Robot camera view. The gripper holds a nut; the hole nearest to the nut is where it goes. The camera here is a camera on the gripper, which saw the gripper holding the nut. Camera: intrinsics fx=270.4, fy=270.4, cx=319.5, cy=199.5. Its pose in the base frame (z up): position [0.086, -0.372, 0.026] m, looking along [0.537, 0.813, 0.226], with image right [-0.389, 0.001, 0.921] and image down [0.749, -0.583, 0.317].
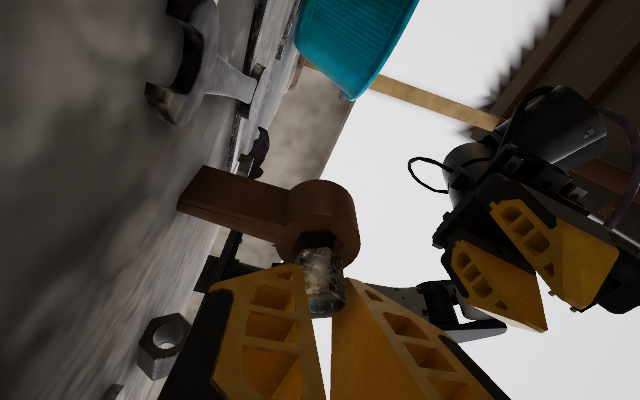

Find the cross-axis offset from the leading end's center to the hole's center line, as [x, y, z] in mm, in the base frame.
[-5.3, 0.0, -2.1]

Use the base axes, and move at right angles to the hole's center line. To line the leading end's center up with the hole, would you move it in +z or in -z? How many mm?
-z, 2 mm

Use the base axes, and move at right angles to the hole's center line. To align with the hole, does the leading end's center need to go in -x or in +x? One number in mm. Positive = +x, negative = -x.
-5

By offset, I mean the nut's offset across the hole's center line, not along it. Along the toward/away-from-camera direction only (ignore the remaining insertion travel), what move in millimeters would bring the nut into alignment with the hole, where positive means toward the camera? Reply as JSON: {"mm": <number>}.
{"mm": 6}

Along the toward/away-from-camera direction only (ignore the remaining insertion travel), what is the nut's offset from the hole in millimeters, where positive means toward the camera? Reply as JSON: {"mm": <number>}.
{"mm": -6}

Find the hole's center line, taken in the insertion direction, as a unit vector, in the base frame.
[0.00, 1.00, 0.00]

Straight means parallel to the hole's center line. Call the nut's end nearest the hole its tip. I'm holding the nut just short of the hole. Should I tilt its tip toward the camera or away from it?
Away from the camera.

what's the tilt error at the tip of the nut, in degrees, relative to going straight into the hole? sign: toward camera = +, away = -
+4°
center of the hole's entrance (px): [318, 247]
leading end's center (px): [317, 262]
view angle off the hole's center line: 46°
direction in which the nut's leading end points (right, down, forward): [-0.02, -0.64, 0.77]
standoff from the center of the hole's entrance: 3 mm
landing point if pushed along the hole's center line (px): [317, 257]
